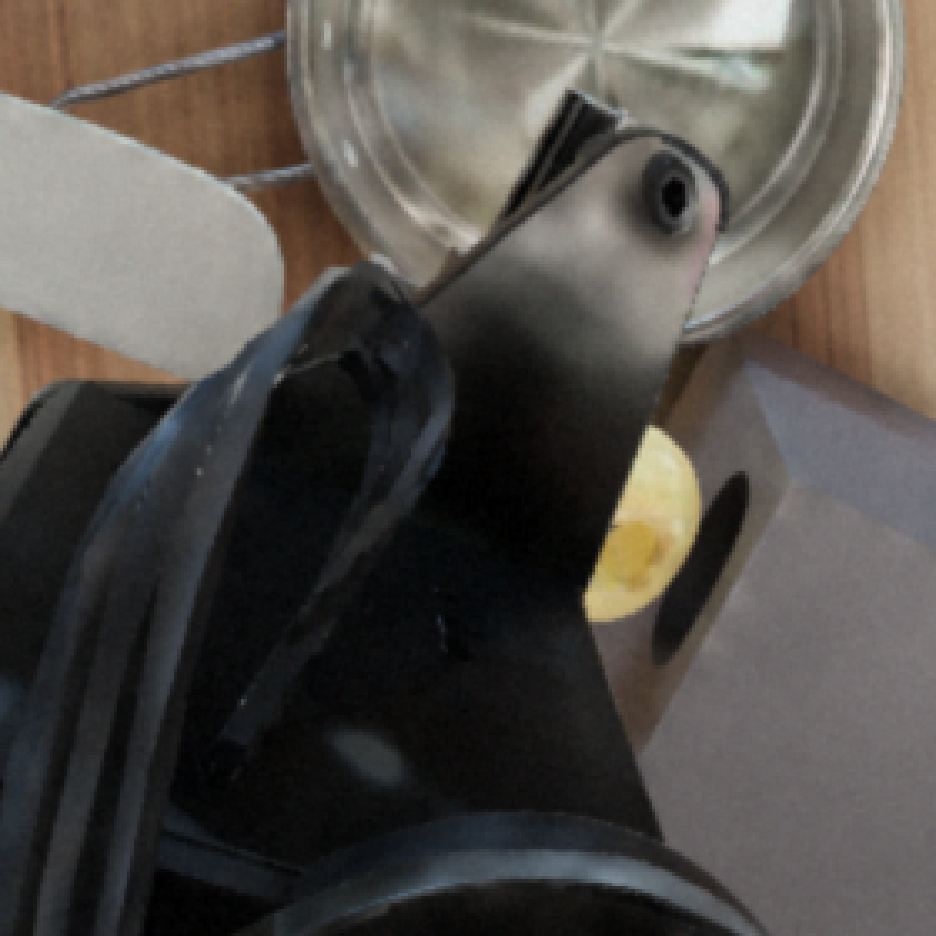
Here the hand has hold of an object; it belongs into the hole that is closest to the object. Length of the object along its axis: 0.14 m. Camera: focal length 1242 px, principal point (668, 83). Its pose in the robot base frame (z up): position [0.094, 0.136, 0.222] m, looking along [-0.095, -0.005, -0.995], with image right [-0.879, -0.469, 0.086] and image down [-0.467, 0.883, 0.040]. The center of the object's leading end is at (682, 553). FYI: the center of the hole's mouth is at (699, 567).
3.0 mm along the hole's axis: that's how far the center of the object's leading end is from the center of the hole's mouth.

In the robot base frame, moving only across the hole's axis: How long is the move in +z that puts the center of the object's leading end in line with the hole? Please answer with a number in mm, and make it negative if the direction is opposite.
0
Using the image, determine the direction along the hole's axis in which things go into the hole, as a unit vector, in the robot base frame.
[-1.00, 0.00, 0.00]
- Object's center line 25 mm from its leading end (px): (517, 474)
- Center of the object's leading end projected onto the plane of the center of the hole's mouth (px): (702, 562)
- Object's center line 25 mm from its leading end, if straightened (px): (514, 470)
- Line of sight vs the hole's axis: 74°
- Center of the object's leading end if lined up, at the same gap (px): (679, 557)
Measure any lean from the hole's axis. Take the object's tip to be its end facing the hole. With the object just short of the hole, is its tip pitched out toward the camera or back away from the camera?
Back away from the camera
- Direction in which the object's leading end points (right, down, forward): [0.85, 0.49, 0.21]
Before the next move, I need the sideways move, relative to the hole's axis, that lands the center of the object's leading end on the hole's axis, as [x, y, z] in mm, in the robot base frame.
[0.0, 0.7, -0.2]
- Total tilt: 7°
